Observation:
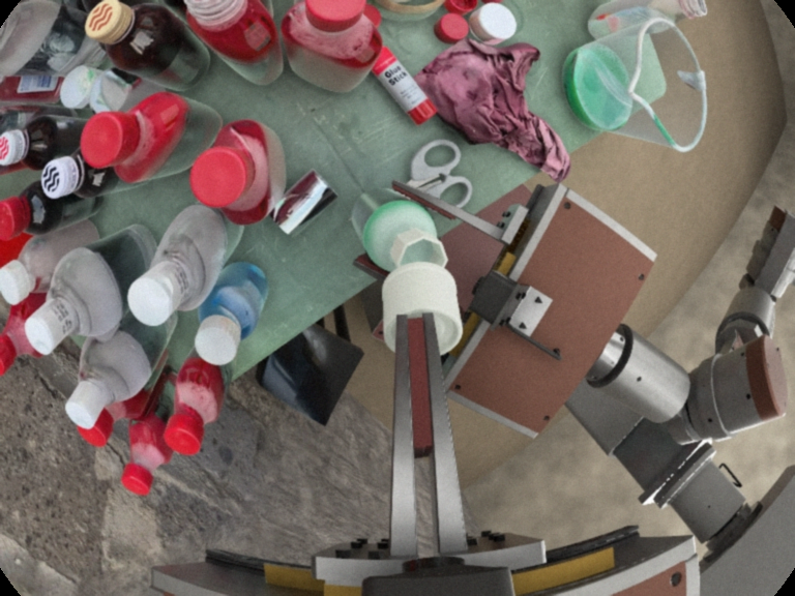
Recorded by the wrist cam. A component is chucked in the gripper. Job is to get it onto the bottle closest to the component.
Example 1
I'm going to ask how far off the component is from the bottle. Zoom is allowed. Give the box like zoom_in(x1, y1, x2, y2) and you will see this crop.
zoom_in(350, 200, 490, 340)
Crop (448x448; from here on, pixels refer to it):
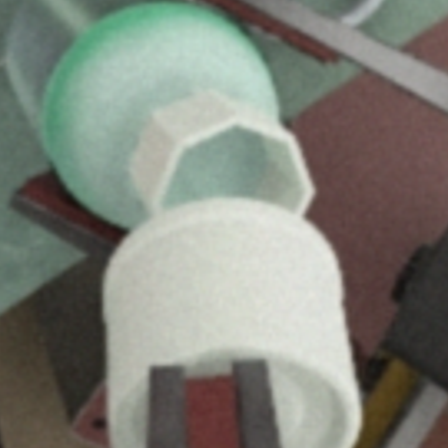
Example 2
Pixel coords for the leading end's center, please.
[221, 285]
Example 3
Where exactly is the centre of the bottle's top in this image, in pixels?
[234, 197]
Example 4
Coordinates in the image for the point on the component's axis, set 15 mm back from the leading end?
[229, 366]
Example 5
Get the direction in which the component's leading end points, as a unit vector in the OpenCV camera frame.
[-0.02, -0.69, 0.73]
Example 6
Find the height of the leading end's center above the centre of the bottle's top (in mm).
22.5 mm
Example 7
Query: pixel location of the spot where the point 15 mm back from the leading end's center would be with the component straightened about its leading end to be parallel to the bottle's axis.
[257, 335]
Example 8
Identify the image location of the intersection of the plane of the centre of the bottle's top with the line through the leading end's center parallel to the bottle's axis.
[178, 226]
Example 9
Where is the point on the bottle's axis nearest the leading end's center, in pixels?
[285, 252]
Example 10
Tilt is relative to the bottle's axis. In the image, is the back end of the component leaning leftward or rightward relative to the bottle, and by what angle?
Leftward, 12°
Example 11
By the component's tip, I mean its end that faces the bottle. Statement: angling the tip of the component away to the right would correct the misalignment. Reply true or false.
false
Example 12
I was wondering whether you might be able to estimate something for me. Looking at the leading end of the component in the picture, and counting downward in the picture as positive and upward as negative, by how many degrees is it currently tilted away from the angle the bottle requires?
-18°
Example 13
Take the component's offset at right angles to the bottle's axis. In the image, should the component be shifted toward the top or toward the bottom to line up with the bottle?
Toward the top
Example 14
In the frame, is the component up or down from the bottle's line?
It's down from the line in the frame.
